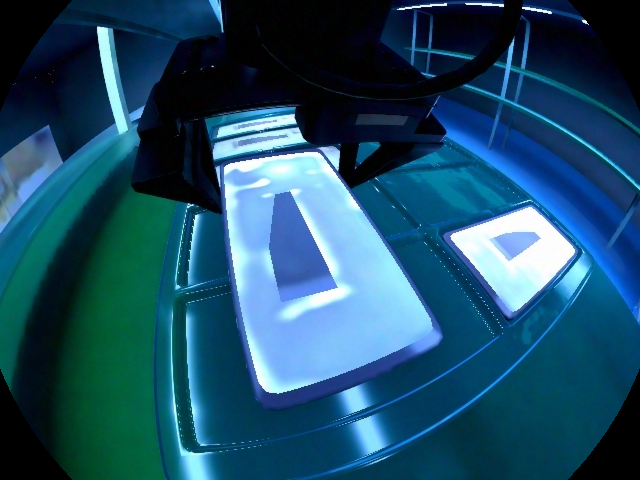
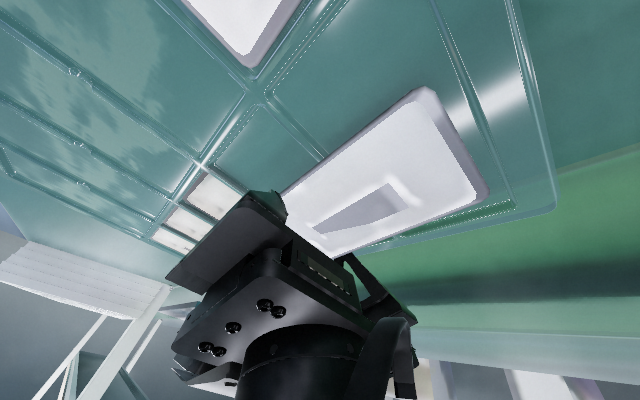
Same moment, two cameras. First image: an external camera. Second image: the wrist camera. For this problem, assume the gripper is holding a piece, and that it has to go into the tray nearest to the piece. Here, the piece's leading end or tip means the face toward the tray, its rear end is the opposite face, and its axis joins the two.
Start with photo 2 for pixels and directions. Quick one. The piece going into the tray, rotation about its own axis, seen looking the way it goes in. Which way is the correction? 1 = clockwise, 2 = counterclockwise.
1
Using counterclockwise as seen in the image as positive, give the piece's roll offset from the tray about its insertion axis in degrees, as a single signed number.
2
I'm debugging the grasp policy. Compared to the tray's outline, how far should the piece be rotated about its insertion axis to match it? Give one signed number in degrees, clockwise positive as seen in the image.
2°
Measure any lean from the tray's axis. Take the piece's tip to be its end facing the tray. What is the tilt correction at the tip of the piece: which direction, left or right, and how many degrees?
Right, 2°
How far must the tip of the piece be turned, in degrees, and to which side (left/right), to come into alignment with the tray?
2 degrees, right
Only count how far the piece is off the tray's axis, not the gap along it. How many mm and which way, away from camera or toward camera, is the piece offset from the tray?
4.9 mm away from the camera.
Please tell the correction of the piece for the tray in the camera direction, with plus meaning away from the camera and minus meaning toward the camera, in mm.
-4.9 mm
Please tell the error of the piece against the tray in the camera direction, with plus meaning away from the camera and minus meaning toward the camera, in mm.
+4.9 mm
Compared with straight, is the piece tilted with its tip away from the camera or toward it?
It's tilted with its tip away from the camera.
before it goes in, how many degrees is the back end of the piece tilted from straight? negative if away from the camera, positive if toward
+7°
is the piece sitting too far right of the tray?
yes
